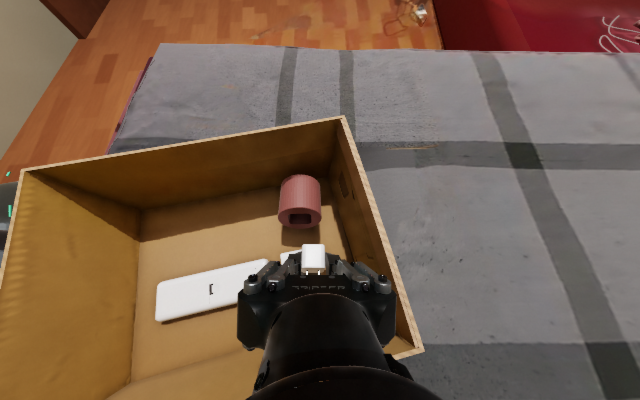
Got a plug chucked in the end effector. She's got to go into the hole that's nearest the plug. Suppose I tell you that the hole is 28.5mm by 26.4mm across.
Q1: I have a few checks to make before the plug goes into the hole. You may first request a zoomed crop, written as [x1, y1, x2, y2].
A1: [270, 190, 370, 290]
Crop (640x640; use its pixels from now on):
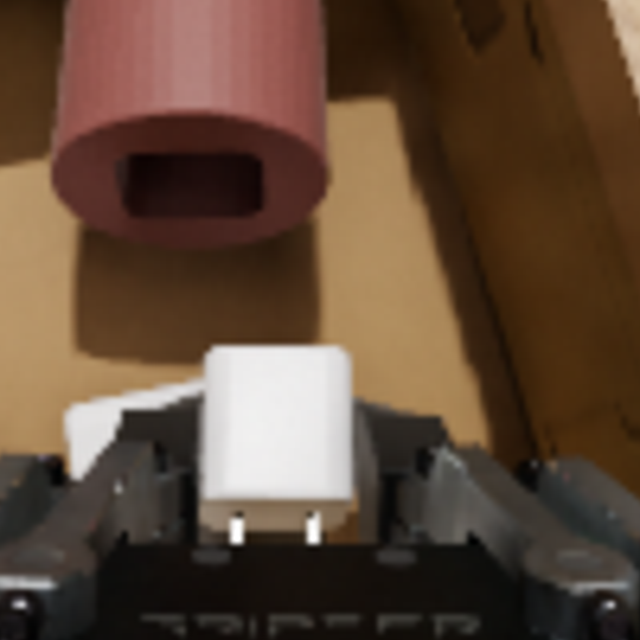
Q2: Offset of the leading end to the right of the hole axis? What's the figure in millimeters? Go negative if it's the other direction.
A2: 16
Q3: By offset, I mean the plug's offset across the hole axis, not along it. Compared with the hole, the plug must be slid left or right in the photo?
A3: Left
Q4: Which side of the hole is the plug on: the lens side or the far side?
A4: the far side
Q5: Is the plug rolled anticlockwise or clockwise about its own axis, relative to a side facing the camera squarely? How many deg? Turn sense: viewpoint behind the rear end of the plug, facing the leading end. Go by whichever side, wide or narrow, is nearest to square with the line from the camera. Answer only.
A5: 3° clockwise
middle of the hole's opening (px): [191, 186]
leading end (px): [275, 364]
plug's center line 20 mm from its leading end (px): [274, 472]
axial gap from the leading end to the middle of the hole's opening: 32 mm
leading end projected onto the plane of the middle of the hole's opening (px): [272, 212]
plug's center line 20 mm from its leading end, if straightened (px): [277, 471]
